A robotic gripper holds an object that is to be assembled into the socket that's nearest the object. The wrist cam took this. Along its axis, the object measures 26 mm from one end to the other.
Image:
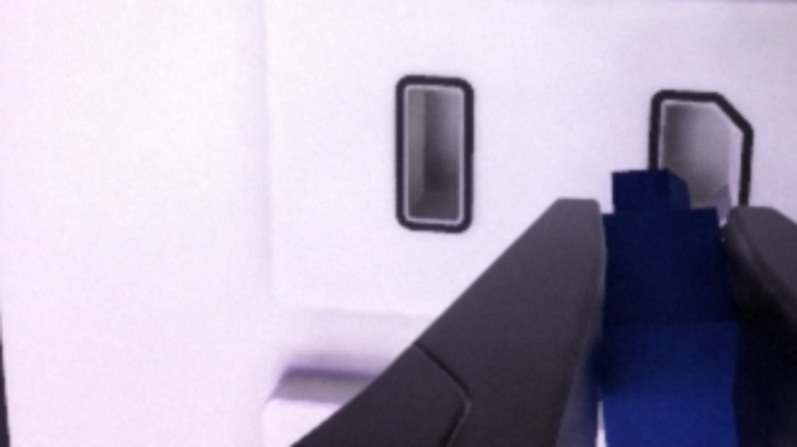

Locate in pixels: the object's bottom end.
(652, 232)

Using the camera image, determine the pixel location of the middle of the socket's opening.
(699, 170)

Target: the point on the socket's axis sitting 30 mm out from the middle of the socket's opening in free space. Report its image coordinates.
(709, 261)

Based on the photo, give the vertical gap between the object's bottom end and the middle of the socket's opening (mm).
32.2

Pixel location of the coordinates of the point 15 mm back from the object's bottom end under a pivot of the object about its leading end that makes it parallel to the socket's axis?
(652, 293)

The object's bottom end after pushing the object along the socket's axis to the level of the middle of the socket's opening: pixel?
(653, 140)

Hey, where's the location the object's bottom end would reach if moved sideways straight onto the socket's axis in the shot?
(710, 270)

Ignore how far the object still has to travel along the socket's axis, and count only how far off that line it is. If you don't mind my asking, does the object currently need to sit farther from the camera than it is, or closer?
farther

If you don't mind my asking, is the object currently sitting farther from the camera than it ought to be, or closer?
closer

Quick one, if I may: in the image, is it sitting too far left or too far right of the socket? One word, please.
left

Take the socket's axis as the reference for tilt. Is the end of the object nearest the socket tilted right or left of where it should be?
left

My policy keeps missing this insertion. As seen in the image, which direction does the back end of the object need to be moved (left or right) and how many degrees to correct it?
Left, 3 degrees

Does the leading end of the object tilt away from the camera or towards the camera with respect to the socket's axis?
Towards

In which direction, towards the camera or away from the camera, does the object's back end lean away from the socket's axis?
Away
